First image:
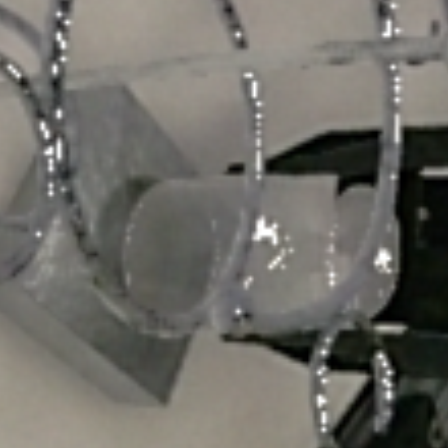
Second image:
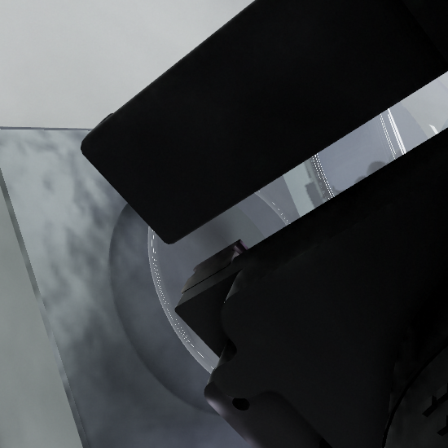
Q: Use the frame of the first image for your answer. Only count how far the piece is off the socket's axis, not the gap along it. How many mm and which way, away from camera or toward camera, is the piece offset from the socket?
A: 3.7 mm away from the camera.
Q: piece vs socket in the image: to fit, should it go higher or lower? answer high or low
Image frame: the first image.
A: high
